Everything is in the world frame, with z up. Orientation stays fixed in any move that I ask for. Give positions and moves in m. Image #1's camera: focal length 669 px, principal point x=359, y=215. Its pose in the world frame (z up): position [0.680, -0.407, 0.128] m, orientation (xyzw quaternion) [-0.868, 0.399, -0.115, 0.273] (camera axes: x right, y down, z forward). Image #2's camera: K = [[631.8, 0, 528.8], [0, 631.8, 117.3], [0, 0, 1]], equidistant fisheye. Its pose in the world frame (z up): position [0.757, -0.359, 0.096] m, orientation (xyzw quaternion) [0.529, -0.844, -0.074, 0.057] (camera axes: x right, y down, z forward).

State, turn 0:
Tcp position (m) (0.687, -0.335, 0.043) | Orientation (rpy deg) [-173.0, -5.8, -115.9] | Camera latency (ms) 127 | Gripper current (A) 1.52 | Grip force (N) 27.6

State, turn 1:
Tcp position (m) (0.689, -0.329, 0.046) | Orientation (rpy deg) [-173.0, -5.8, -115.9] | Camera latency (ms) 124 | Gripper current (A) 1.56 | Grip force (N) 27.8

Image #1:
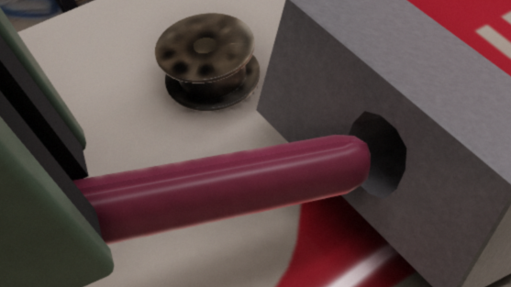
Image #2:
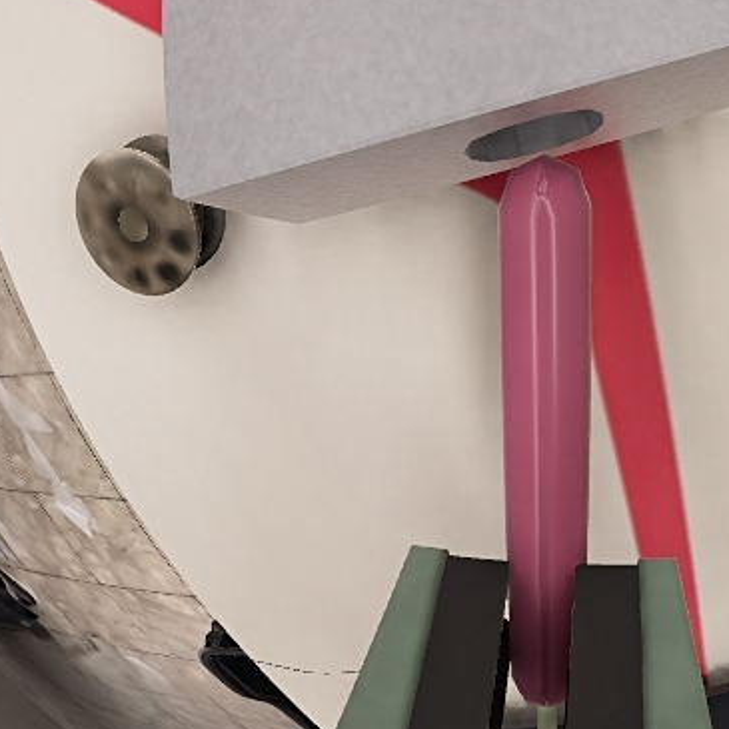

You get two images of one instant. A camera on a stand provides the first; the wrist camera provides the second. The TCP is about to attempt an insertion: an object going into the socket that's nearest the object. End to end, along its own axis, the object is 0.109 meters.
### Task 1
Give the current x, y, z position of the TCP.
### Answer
(0.689, -0.329, 0.046)

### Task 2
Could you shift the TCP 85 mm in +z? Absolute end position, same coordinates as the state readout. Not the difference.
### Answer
(0.689, -0.329, 0.131)
